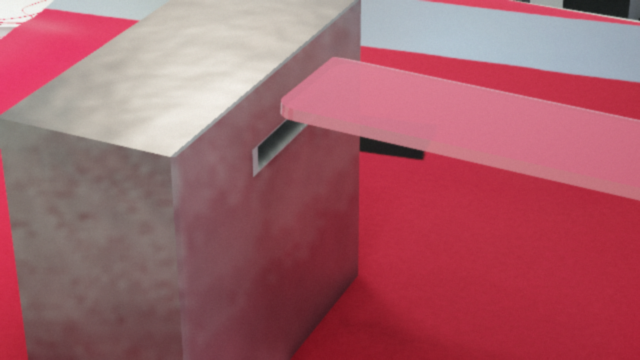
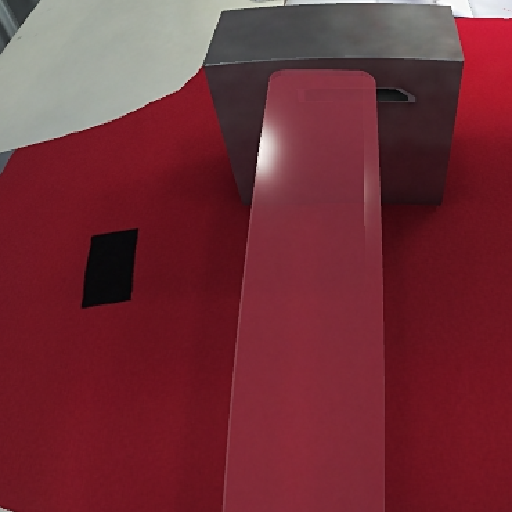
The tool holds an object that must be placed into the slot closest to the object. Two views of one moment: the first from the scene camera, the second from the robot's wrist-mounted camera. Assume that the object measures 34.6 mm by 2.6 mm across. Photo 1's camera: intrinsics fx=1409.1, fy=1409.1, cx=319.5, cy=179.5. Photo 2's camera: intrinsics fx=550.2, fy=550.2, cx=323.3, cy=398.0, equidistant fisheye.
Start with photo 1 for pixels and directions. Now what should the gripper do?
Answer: Roll the object 3.4 degrees counterclockwise, as seen from its back end. Shift the object 9 mm down in the image and 17 mm farther from the camera. Then guide it straight in.
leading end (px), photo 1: (308,82)
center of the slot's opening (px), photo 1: (296,123)
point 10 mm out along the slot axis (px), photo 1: (335,131)
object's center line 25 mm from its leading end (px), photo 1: (417,105)
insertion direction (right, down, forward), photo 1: [-0.91, -0.20, 0.37]
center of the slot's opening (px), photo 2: (356,94)
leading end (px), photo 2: (323,72)
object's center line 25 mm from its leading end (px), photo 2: (320,120)
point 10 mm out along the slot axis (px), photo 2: (356,111)
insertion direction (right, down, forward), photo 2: [0.05, -0.94, 0.35]
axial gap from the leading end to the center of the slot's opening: 8 mm
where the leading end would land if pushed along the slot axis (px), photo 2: (324,59)
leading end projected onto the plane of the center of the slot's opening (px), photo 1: (273,75)
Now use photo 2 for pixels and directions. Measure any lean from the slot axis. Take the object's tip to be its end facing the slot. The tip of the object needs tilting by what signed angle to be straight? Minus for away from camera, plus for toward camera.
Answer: -1.7°
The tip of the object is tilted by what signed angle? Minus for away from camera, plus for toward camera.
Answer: +1.7°
